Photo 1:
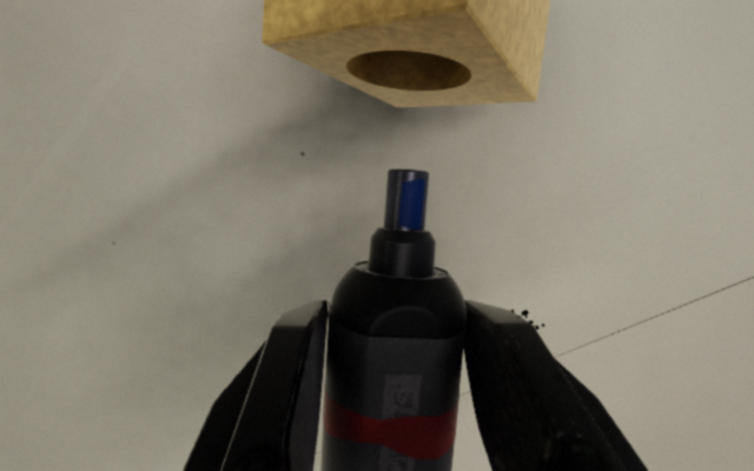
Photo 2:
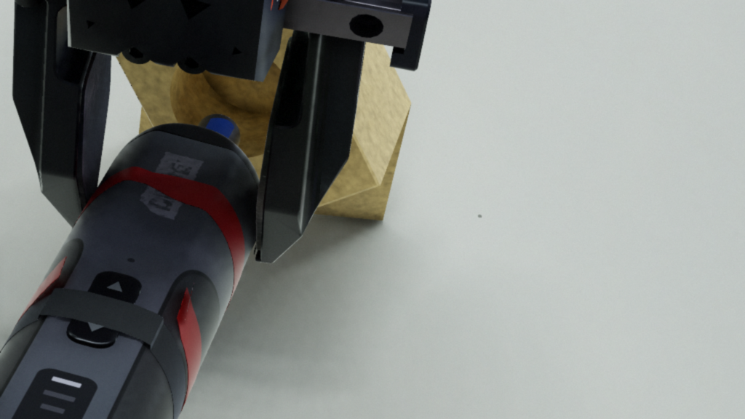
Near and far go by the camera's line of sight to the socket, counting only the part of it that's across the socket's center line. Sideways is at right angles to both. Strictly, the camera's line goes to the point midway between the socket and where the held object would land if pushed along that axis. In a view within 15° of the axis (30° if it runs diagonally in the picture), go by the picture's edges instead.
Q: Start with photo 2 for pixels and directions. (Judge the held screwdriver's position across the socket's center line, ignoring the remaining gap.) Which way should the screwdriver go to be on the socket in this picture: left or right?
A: left

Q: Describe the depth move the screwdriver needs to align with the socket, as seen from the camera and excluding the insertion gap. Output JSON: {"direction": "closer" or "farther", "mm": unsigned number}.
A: {"direction": "farther", "mm": 3.3}

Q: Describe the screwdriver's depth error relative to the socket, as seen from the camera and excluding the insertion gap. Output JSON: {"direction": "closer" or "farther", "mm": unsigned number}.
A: {"direction": "closer", "mm": 3.3}

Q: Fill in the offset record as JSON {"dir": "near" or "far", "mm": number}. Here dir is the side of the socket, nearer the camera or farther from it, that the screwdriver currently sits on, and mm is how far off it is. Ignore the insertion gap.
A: {"dir": "near", "mm": 3.3}
